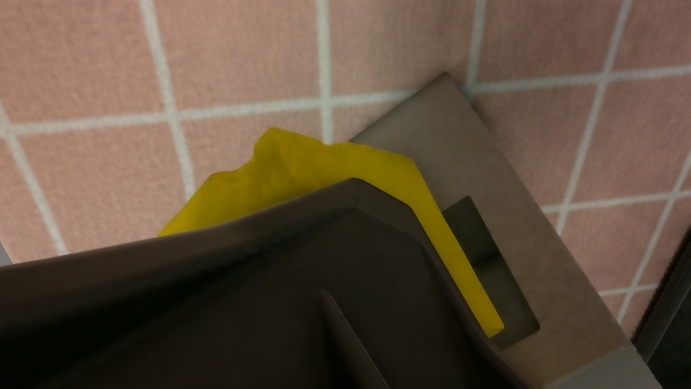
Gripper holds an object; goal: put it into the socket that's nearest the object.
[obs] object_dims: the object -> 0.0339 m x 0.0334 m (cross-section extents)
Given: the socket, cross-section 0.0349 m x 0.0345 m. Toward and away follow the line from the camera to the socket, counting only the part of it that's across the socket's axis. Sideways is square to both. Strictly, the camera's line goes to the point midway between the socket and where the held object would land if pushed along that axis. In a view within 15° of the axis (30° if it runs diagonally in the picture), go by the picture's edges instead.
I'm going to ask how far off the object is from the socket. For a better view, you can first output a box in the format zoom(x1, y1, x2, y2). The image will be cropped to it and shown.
zoom(220, 9, 600, 389)
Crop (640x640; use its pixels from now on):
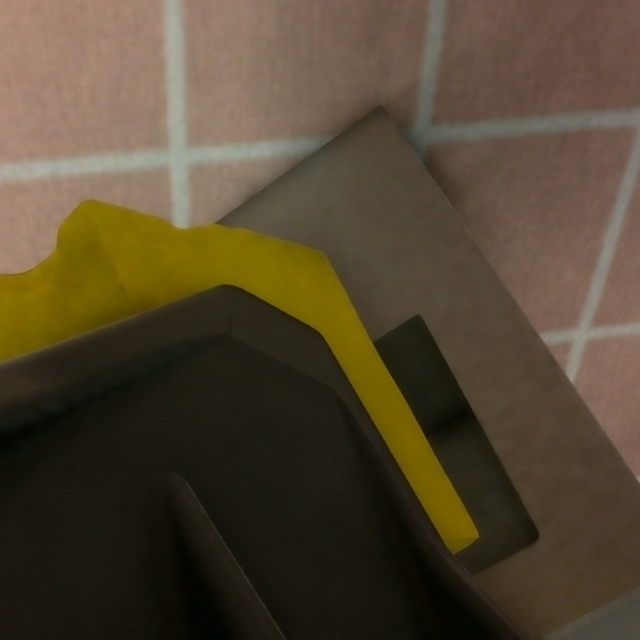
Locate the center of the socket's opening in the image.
[341, 490]
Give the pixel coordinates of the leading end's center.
[281, 469]
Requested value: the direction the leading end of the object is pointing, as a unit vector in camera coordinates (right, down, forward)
[0.67, 0.14, 0.73]
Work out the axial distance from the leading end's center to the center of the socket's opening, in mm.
10.0 mm
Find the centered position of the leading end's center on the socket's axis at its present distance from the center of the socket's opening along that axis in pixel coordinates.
[294, 446]
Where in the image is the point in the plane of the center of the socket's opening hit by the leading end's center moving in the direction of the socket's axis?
[330, 511]
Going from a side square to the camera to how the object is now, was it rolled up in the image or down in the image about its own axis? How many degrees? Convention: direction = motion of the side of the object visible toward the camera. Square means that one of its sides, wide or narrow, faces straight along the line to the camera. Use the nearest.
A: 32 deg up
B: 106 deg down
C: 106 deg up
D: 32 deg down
A
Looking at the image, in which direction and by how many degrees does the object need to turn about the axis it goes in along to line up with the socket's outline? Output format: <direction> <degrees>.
counterclockwise 4
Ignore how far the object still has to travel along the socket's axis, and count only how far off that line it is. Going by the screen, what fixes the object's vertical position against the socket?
Bring it higher
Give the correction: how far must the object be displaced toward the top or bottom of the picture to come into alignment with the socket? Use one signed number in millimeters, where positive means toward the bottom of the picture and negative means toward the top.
-2.7 mm
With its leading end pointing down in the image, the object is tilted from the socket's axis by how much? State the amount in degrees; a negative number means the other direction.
-23
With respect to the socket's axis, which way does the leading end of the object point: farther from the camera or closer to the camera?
Farther
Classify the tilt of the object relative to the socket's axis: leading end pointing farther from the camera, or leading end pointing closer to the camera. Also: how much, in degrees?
Farther, 14 deg
